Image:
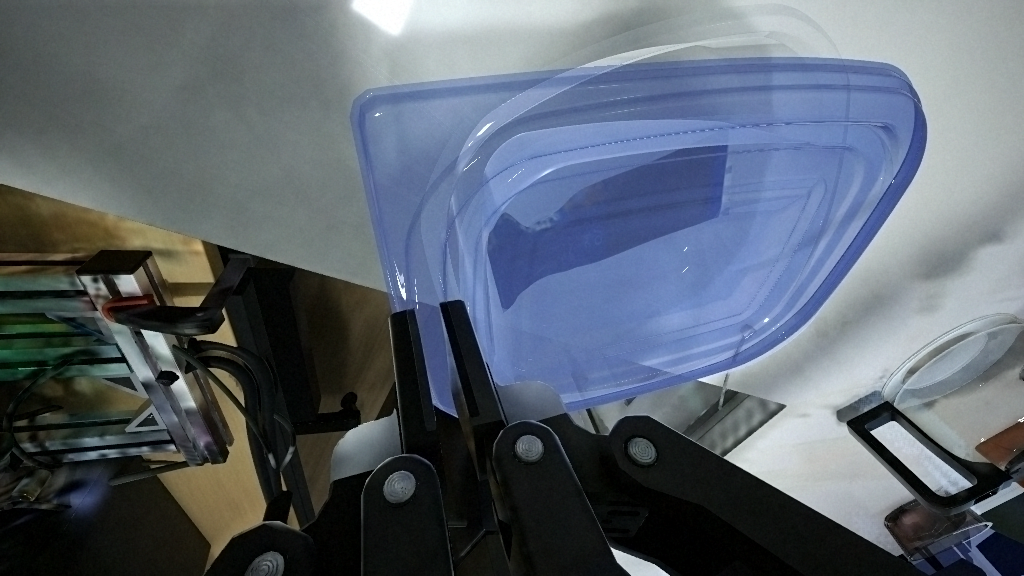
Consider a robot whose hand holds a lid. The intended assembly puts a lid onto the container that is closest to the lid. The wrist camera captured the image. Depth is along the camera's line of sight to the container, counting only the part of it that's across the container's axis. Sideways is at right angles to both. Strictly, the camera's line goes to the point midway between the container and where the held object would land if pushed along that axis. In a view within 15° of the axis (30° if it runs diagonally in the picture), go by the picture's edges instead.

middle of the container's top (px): (675, 290)
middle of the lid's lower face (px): (658, 276)
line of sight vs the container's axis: 50 degrees
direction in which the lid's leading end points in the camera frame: [-0.28, -0.63, 0.72]
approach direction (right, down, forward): [-0.21, -0.59, 0.78]
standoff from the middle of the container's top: 9.5 mm
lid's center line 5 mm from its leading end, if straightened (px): (666, 285)
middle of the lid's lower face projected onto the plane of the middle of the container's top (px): (644, 260)

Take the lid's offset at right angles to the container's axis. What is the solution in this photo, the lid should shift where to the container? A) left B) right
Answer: B

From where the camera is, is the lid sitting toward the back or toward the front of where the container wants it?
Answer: front

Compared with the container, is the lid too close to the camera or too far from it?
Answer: Too close

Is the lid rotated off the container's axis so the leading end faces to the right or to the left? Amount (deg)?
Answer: left, 1 degree

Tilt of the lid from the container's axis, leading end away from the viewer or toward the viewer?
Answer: toward
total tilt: 6 degrees
